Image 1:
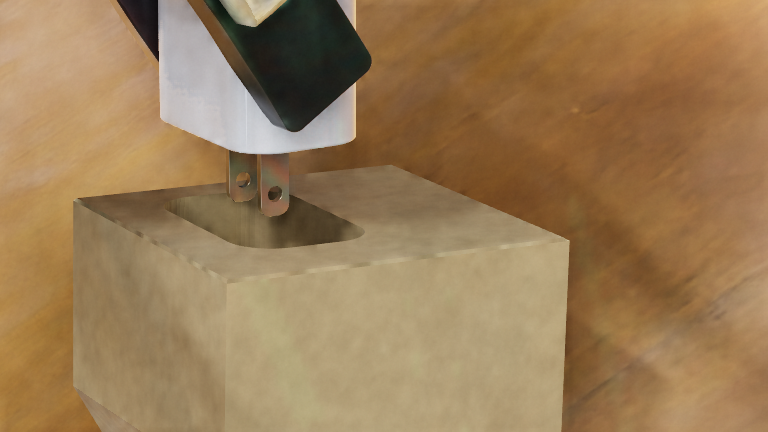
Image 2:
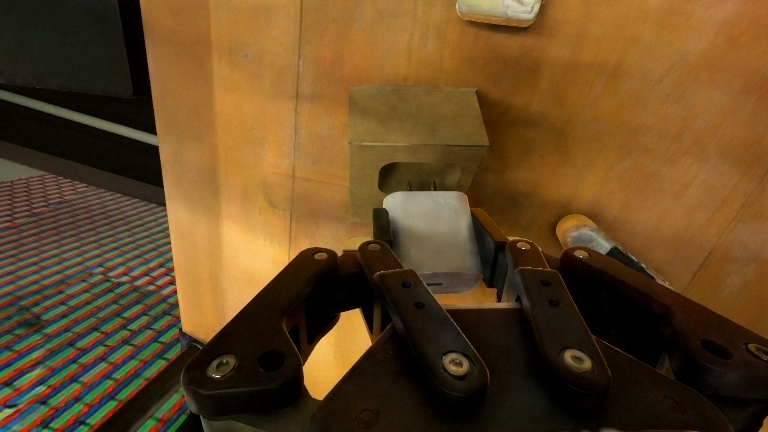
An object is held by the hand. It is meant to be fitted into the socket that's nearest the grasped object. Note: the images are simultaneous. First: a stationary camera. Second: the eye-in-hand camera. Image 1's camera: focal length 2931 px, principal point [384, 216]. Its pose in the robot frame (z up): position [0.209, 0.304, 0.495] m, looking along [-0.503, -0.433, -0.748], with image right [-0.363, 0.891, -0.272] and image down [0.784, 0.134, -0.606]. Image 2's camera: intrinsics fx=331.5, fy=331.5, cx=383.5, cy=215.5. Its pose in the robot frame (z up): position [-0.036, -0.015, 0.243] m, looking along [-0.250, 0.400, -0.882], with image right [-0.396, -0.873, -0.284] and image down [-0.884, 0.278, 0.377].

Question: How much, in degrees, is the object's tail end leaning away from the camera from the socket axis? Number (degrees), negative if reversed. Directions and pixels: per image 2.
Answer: -2

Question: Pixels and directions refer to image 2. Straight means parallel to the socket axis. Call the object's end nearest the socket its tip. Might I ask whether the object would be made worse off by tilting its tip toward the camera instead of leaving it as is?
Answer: No

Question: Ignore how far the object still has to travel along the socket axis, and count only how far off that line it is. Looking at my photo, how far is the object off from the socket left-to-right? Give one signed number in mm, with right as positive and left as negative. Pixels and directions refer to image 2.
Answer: +1.2 mm

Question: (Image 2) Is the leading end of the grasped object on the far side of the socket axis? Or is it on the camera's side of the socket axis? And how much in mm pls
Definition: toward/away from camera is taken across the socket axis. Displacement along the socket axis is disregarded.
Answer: 0.4 mm to the camera's side

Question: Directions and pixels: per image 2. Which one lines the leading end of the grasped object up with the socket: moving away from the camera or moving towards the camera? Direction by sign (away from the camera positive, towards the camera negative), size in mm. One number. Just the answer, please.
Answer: 0.4

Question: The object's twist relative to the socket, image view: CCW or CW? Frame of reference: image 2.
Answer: CCW

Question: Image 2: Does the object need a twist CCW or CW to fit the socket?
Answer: It needs a 2° twist CW.

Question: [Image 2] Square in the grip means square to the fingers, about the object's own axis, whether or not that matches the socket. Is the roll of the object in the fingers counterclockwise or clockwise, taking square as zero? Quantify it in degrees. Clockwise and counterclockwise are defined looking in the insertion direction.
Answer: 1° counterclockwise
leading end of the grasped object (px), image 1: [257, 207]
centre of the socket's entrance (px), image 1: [262, 218]
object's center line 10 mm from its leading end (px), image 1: [257, 158]
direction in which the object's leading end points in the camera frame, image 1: [0.00, 0.96, 0.27]
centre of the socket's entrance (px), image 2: [418, 179]
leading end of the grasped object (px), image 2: [420, 181]
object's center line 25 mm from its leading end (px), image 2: [425, 221]
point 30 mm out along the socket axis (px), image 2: [424, 228]
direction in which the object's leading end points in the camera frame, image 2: [-0.04, -0.84, 0.54]
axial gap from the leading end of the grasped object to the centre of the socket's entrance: 2.0 mm
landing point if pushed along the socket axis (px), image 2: [420, 179]
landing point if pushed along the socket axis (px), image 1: [257, 217]
